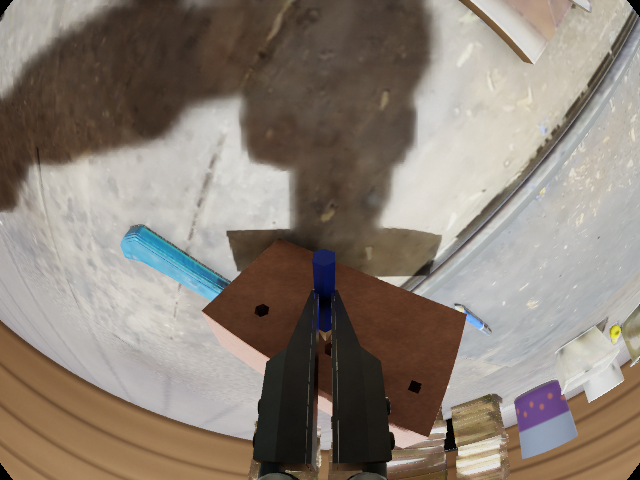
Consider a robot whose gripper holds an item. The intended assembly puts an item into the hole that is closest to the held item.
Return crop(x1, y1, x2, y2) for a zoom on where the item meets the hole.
crop(280, 290, 380, 390)
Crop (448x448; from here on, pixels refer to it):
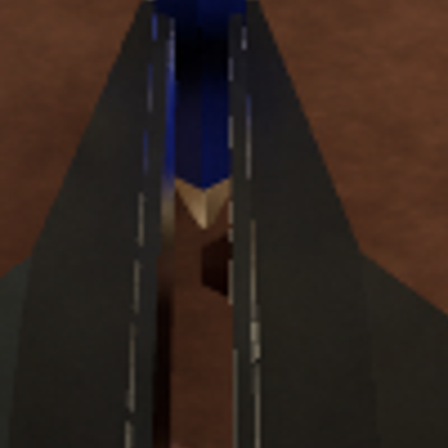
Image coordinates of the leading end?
(205, 223)
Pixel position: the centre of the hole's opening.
(235, 264)
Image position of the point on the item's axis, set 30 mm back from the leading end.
(201, 47)
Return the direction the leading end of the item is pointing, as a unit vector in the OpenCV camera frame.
[0.03, 0.77, 0.64]
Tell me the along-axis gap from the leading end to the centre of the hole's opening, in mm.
13.8 mm
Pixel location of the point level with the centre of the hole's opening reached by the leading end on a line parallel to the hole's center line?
(203, 280)
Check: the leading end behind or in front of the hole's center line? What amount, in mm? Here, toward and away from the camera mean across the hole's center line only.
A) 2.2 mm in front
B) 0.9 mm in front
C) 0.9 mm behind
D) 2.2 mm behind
A
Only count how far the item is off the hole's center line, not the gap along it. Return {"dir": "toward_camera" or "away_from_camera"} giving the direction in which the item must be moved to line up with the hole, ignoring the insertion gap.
{"dir": "away_from_camera"}
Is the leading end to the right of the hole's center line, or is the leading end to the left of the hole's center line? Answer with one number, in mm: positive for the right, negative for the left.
-3.4
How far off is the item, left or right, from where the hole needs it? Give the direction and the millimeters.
3.4 mm left
